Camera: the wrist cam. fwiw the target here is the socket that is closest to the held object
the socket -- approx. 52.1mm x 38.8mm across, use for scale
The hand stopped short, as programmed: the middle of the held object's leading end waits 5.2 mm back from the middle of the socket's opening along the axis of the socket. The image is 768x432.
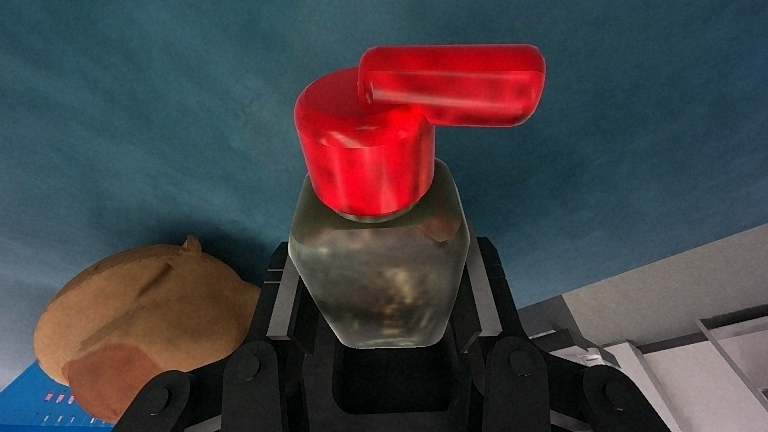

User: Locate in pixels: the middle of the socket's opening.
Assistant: (395, 356)
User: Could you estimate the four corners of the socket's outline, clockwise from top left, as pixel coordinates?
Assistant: (337, 313), (448, 309), (468, 409), (328, 415)
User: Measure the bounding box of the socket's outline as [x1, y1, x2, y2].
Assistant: [328, 309, 468, 415]
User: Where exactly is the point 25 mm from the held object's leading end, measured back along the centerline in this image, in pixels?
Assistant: (386, 284)
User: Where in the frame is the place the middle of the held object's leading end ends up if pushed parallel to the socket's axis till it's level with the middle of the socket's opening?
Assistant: (390, 315)
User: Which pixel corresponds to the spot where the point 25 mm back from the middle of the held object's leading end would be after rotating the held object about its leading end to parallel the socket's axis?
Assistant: (390, 283)
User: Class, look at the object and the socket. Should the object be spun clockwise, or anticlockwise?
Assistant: anticlockwise
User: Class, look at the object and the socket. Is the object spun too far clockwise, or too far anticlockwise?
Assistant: clockwise
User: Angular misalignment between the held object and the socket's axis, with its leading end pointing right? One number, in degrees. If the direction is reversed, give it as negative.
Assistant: 3.5
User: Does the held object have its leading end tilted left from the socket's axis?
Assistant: No
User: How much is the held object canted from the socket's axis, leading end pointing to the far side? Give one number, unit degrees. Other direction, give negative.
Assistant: 1.3
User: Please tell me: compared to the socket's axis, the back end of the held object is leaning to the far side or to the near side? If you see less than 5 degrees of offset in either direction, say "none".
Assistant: none
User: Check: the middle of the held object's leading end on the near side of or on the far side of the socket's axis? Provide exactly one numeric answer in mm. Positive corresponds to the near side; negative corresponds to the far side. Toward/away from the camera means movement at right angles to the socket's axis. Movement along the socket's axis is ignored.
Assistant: -18
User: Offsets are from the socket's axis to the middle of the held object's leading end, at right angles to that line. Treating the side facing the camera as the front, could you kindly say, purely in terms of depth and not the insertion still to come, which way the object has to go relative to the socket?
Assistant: Toward the front
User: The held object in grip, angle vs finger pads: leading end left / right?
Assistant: Right
